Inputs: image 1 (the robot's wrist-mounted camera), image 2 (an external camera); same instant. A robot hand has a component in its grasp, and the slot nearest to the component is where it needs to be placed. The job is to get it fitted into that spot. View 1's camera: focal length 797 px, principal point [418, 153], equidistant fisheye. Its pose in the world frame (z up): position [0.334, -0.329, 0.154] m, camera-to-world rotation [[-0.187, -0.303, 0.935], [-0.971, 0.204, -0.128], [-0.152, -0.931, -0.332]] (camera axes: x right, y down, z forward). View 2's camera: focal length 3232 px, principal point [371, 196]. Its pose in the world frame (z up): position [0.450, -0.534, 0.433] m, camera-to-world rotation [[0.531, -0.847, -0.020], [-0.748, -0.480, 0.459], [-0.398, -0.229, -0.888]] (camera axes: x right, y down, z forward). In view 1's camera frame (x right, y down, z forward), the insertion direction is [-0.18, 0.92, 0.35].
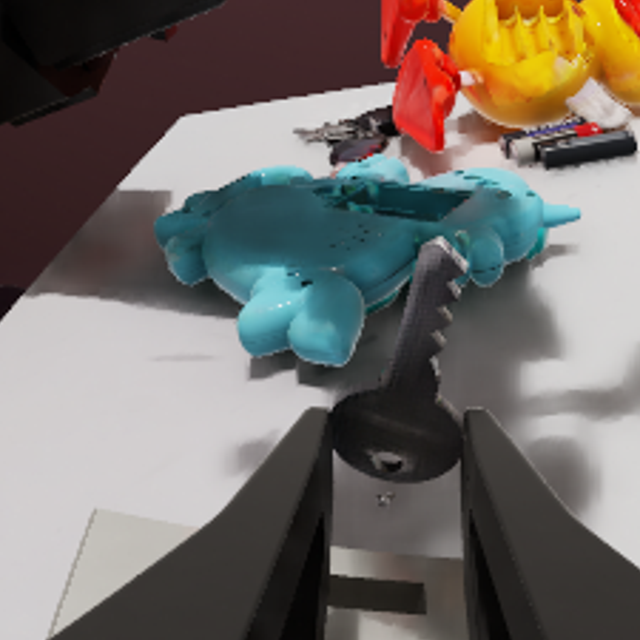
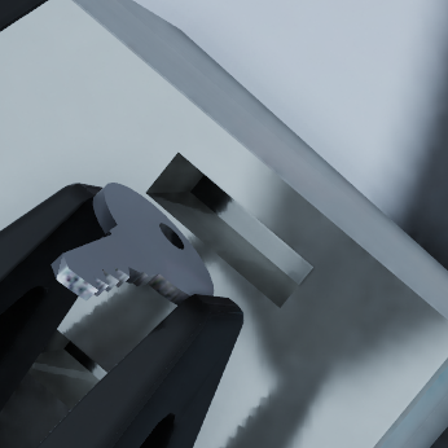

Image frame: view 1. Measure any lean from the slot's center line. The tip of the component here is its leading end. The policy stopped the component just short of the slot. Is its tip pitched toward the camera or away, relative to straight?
Its tip is pitched away from the camera.
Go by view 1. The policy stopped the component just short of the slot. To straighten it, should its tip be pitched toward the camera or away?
Its tip should be pitched toward the camera.
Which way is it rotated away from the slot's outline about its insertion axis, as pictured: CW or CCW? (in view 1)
CW
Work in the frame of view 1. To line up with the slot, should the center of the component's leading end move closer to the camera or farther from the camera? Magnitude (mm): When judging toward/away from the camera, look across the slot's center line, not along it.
Farther, 0.2 mm
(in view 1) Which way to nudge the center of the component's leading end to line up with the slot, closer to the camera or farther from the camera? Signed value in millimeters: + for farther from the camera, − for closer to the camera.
0.2
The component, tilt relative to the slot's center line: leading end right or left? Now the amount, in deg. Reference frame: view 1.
Left, 1°
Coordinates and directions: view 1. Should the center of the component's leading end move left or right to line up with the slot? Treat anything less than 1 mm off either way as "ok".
ok
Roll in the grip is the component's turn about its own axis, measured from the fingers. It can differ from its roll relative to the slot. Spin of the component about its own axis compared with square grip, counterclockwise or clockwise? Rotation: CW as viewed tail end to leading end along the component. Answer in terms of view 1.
Clockwise
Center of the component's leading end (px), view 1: [383, 475]
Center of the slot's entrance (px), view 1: [354, 592]
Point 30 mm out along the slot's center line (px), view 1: [380, 474]
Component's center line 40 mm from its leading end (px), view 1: [439, 257]
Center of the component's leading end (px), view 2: [176, 238]
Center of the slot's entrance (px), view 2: [228, 229]
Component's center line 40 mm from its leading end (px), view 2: [71, 274]
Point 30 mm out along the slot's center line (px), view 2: [174, 233]
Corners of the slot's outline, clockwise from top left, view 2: [178, 151], [313, 267], [279, 308], [145, 192]
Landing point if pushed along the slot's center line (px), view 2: [230, 233]
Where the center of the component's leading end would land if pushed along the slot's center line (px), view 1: [357, 594]
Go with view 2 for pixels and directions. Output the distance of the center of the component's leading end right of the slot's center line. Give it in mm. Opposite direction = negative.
0.3
